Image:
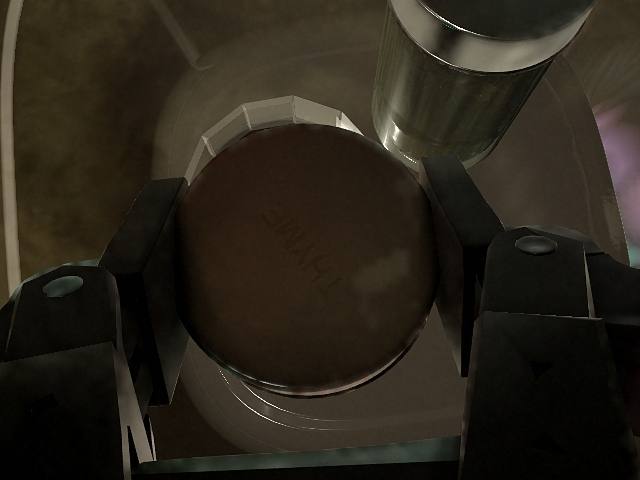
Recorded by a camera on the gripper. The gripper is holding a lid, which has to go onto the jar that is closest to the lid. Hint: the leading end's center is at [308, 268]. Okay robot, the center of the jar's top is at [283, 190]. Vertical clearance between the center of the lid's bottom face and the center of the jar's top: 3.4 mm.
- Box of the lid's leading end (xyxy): [182, 149, 436, 399]
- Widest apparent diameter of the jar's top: 202 px
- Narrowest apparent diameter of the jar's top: 191 px
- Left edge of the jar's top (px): [181, 190]
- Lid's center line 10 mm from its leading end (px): [304, 256]
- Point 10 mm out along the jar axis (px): [280, 173]
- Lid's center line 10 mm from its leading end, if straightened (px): [306, 257]
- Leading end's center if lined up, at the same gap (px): [282, 185]
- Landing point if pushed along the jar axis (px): [308, 272]
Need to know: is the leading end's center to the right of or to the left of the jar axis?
Right
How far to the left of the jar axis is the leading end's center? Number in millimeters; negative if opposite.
-4.7
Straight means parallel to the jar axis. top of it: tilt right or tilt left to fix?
right
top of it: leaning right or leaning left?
left
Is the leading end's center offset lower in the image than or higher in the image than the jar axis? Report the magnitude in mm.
Lower, 15.4 mm
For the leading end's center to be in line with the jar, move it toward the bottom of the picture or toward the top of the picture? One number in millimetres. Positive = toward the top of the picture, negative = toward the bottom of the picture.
15.4
